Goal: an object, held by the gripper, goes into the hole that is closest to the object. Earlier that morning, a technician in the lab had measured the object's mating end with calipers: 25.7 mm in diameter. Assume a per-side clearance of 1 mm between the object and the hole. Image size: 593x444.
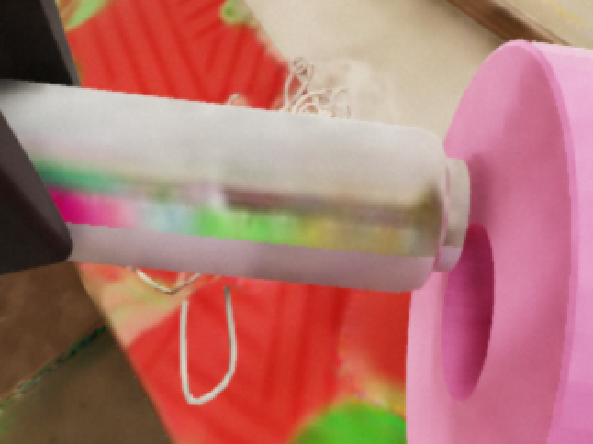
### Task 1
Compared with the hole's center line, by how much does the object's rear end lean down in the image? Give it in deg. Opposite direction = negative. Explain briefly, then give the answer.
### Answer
Leading end at [454, 216]
50 mm back along its center line: [131, 181]
If it were straight, that would be at [131, 178]
The difference has a component of 3.0 px down in the image
At about 6.66 px/mm, that's 3.0 / 6.66 = 0.5 mm
Its rear end leans asin(0.5 / 50) = 1° that way, so its leading end points up in the image
Answer: 1

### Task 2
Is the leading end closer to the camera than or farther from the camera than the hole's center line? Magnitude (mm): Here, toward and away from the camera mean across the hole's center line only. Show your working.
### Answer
Leading end at [454, 216], hole at [465, 312]
Gap along the axis ≈ 2.3 mm
Pushed straight in, it lands at [468, 217]
Its miss has a component of 8.2 px farther from the camera
Scale that way ≈ 1.75 px/mm
Offset = 8.2 / 1.75 = 4.7 mm
Answer: 4.7 mm farther

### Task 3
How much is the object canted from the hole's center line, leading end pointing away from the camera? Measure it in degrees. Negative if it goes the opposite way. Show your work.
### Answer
Leading end at [454, 216]
50 mm back along its center line: [131, 181]
If it were straight, that would be at [131, 178]
The difference has a component of 0.1 px farther from the camera
At about 0.87 px/mm, that's 0.1 / 0.87 = 0.1 mm
Its rear end leans asin(0.1 / 50) = 0° that way
Answer: 0

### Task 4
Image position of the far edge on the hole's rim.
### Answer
[443, 305]

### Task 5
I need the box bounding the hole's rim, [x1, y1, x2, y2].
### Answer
[441, 222, 494, 402]

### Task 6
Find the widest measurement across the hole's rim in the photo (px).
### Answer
181

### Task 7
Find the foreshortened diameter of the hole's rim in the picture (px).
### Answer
50
